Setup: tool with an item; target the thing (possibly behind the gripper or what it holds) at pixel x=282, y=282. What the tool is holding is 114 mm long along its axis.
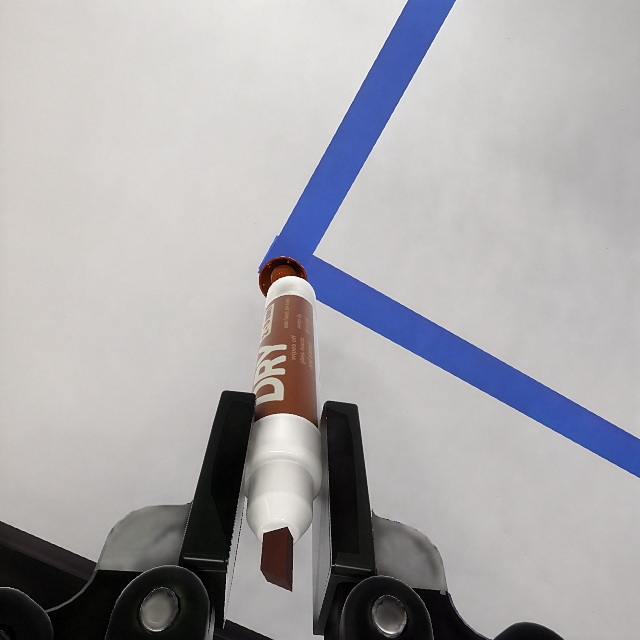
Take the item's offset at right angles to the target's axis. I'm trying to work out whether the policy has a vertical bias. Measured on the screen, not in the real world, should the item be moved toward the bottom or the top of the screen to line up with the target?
Top

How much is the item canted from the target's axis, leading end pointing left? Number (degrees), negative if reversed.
0

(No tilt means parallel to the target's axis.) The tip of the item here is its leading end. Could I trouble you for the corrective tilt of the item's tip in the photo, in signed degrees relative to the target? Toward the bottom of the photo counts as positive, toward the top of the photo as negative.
+13°

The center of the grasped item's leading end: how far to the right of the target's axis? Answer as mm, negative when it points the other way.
3.5

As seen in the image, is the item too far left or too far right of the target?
Too far right

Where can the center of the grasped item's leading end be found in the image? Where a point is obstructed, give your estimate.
(291, 298)

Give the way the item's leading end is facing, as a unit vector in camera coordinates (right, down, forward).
[-0.03, -0.43, 0.90]

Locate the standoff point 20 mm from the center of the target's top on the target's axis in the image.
(280, 290)

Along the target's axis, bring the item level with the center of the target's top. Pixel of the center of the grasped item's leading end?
(291, 294)

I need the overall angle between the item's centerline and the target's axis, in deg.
13
